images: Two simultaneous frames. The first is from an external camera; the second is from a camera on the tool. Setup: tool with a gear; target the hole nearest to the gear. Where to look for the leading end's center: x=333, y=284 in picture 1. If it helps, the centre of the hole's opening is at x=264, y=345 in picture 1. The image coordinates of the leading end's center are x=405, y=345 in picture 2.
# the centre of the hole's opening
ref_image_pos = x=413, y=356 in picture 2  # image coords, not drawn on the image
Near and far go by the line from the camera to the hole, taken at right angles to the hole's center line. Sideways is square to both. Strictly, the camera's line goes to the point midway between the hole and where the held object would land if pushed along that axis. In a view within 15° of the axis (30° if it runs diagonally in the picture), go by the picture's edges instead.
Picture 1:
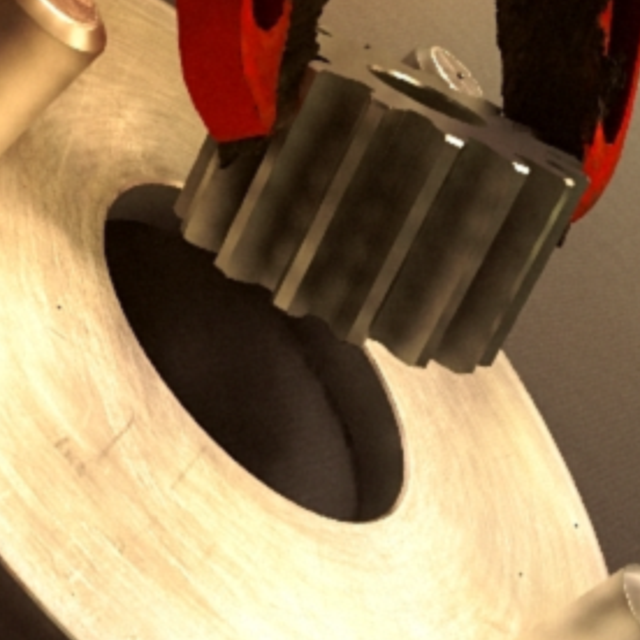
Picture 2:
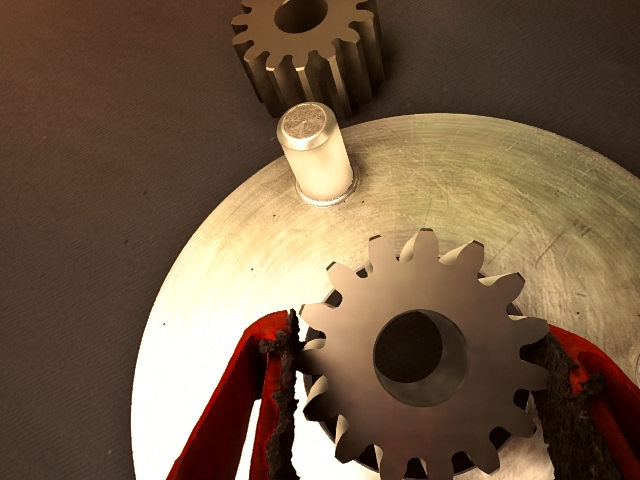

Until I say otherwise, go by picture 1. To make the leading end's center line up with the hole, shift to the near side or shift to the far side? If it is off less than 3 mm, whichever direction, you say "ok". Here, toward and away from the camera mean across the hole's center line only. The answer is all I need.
ok
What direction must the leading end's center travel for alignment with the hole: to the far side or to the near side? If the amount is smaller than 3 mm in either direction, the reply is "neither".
neither
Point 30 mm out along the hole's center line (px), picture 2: x=400, y=309
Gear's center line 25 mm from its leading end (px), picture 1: x=426, y=97
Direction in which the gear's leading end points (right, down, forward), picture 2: [0.05, 0.11, 0.99]
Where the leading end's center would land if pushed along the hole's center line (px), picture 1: x=266, y=340
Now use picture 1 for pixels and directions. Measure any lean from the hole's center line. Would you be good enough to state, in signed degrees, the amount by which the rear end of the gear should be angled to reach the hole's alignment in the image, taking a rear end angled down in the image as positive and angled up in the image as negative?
+23°
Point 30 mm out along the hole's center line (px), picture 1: x=444, y=193
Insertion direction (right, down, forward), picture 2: [0.22, 0.45, 0.86]
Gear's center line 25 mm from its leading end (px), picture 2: x=421, y=357
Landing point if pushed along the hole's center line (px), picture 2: x=410, y=360
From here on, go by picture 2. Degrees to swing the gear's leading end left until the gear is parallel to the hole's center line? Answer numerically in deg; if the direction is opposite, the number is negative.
-5
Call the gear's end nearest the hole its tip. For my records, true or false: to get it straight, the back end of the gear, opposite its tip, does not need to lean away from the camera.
False
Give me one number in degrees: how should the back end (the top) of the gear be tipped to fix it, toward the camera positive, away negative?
-23°
